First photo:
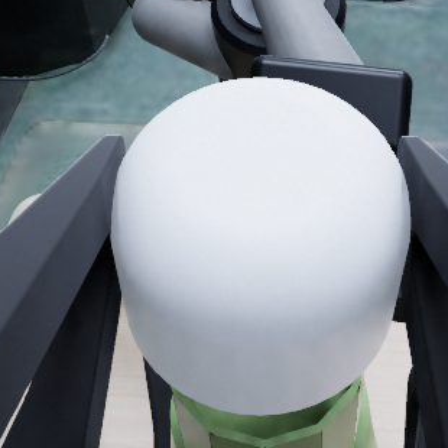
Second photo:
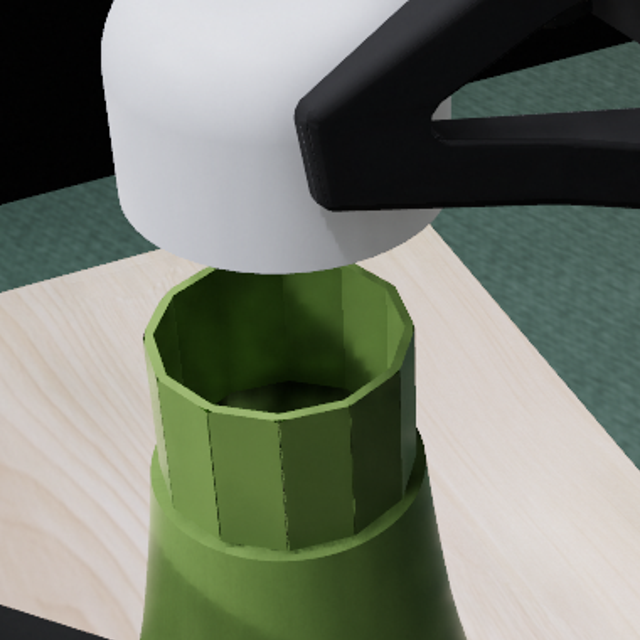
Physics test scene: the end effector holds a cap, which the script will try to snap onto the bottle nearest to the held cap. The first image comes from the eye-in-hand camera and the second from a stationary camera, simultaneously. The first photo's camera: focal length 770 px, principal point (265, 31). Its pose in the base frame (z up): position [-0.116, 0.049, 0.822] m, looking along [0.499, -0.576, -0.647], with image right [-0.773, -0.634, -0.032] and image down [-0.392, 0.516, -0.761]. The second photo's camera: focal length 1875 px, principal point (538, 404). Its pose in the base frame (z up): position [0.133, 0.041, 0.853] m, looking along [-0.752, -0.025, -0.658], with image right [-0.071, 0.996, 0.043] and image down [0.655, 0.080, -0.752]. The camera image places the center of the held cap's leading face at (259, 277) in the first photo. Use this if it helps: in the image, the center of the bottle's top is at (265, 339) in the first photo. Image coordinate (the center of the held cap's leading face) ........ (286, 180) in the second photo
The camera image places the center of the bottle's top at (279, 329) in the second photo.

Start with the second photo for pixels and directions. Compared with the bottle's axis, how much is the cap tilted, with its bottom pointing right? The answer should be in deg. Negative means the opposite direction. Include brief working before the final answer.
Bottom at (286, 180)
20 mm back along its center line: (276, 43)
If it were straight, that would be at (279, 47)
The difference has a component of 2.2 px left
At about 8.09 px/mm, that's 2.2 / 8.09 = 0.3 mm
Its back end leans asin(0.3 / 20) = 1° that way, so its bottom points right
=> 1
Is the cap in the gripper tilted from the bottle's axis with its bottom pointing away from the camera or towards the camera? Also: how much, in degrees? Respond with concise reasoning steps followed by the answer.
Bottom at (286, 180)
20 mm back along its center line: (276, 43)
If it were straight, that would be at (279, 47)
The difference has a component of 4.4 px away from the camera
At about 4.14 px/mm, that's 4.4 / 4.14 = 1.1 mm
Its back end leans asin(1.1 / 20) = 3° that way, so its bottom points towards the camera
=> Towards, 3 degrees
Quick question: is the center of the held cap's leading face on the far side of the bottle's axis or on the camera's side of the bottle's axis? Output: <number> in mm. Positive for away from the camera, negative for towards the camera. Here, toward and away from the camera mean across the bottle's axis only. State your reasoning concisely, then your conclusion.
The second photo: bottom at (286, 180), bottle at (279, 329)
The first photo: bottom at (259, 277), bottle at (265, 339)
Let g be the gap along the axis, d the offset away from the second photo's camera, and s the offset to the right in the second photo
s ≈ 2.0 mm
In the second photo it looks 19.5 mm out along the axis: 0.78 g + 0.63 d = 19.5
In the first photo it looks -0.2 mm across the axis (right is positive): 0.86 d - 0.52 s = -0.2
Solving: g = 24.2 mm, d = 1.0 mm
=> 1.0
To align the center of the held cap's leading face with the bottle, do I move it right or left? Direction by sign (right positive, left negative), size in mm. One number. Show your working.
Bottom at (286, 180), bottle at (279, 329)
Gap along the axis ≈ 24.2 mm
Pushed straight on, it lands at (294, 324)
Its miss has a component of 14.7 px right
Scale that way ≈ 7.22 px/mm
Offset = 14.7 / 7.22 = 2.0 mm
=> -2.0
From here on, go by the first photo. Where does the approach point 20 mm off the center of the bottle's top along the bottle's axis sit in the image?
(261, 279)
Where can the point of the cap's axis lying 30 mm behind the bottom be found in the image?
(263, 157)
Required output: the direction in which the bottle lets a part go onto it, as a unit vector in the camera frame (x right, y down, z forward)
[0.03, 0.76, 0.65]
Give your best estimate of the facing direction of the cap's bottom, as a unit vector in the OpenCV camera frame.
[-0.02, 0.75, 0.66]
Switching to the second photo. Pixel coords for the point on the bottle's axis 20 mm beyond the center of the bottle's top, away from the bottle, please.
(272, 212)
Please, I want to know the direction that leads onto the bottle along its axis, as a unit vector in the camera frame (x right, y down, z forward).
[-0.04, 0.75, 0.66]
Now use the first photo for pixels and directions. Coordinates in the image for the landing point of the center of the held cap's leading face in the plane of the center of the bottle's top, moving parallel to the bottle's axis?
(264, 351)
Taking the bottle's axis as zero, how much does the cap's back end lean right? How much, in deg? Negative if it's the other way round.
3
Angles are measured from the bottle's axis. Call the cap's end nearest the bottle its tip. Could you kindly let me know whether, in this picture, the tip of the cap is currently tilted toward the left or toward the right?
The tip is tilted toward the left.
